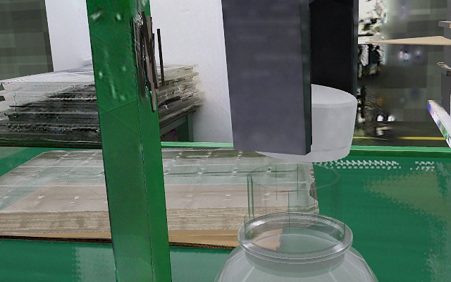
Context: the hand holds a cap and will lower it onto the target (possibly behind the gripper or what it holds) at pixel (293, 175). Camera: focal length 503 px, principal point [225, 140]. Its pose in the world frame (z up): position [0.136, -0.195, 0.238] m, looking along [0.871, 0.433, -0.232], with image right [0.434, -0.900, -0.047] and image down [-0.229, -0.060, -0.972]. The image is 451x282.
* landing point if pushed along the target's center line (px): [294, 175]
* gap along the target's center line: 11 mm
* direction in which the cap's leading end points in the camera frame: [-0.08, 0.95, 0.29]
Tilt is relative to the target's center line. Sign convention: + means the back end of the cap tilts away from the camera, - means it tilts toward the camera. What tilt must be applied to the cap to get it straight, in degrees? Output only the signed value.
+3
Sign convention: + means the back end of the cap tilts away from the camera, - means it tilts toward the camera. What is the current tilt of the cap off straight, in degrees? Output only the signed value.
-3
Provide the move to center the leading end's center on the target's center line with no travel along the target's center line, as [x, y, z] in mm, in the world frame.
[-0.5, 0.1, 0.0]
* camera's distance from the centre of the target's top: 17.9 cm
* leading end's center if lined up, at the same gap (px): [292, 144]
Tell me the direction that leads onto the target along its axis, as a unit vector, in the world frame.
[0.00, 0.00, -1.00]
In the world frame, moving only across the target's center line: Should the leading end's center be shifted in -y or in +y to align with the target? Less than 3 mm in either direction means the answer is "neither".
neither
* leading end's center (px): [293, 143]
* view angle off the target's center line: 72°
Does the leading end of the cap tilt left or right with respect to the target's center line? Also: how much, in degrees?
left, 8°
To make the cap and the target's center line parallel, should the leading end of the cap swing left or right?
right
